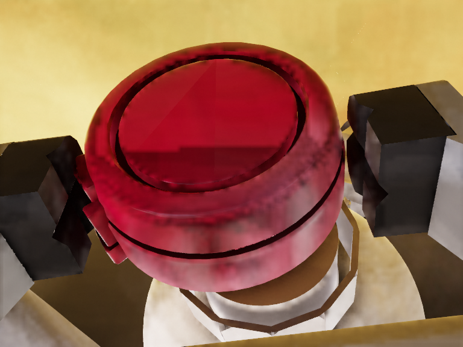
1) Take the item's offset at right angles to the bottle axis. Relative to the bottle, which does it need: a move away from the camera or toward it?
toward
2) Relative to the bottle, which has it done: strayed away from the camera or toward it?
away
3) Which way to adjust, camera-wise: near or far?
Near.
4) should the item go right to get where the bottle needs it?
yes
